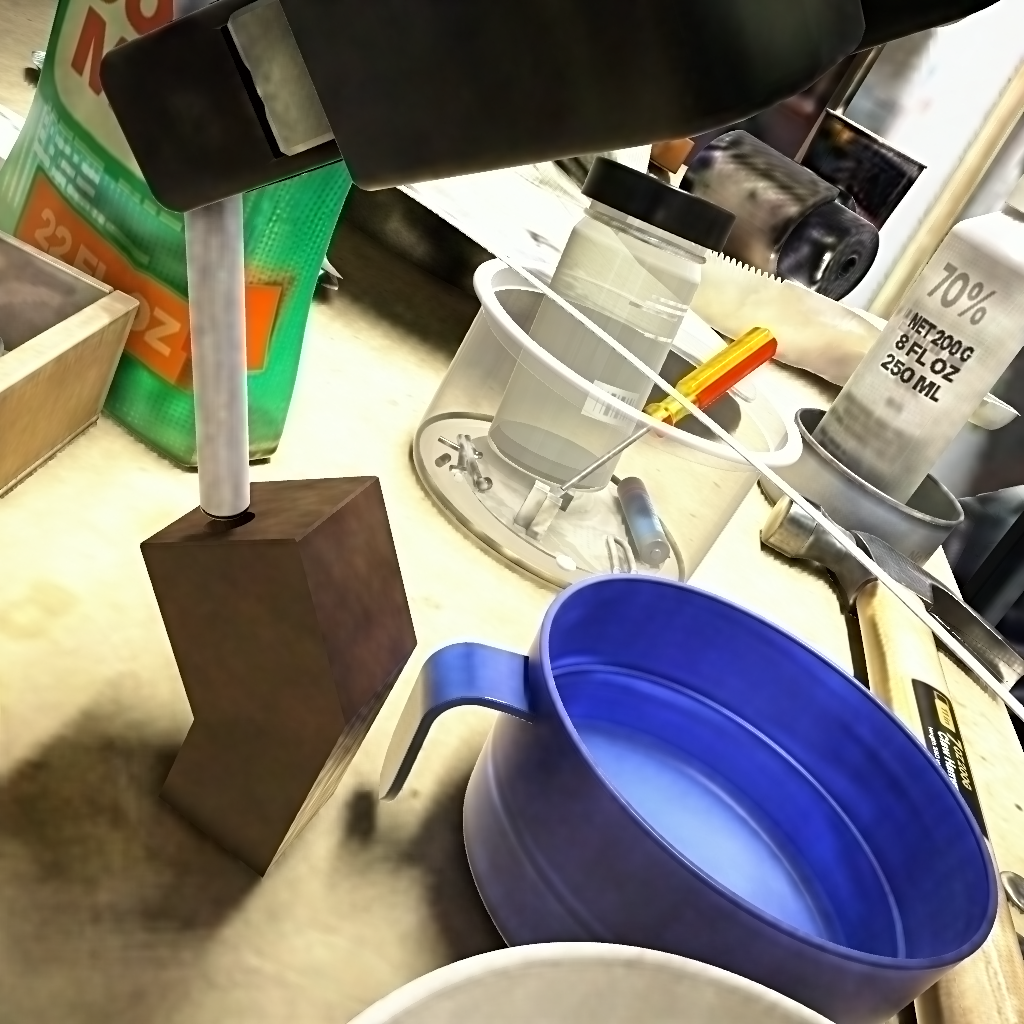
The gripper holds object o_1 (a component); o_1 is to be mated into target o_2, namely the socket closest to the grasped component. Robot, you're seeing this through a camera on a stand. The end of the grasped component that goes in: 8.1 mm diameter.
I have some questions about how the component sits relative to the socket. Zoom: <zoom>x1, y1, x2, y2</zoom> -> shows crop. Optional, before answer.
<zoom>110, 290, 390, 570</zoom>
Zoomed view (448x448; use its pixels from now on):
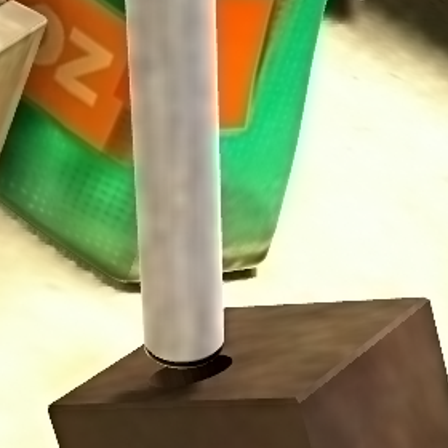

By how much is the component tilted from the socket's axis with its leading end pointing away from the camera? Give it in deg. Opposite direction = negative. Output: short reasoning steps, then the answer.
If it were straight, the component would be seen about 74° from end-on
It's seen about 57° from end-on
Its rear end leans 74 - 57 = 17° nearer to the camera, so its leading end points further from the camera
So: +17

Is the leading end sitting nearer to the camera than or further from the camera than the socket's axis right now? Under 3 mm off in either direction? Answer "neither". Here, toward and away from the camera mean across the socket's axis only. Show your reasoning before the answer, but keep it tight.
Leading end at [184, 350], socket at [190, 370]
Gap along the axis ≈ 3.8 mm
Pushed straight in, it lands at [193, 383]
Its miss has a component of 13.0 px nearer to the camera
Scale that way ≈ 2.79 px/mm
Offset = 13.0 / 2.79 = 4.7 mm
So: nearer

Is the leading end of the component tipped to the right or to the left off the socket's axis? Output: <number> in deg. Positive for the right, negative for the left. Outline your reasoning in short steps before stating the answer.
Leading end at [184, 350]
30 mm back along its center line: [174, 86]
If it were straight, that would be at [104, 69]
The difference has a component of 61.5 px to the right
At about 10.56 px/mm, that's 61.5 / 10.56 = 5.8 mm
Its rear end leans asin(5.8 / 30) = 11° that way, so its leading end points to the left
So: -11

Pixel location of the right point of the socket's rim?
[232, 359]

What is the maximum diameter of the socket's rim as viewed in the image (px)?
87 px

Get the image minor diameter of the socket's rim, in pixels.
25 px
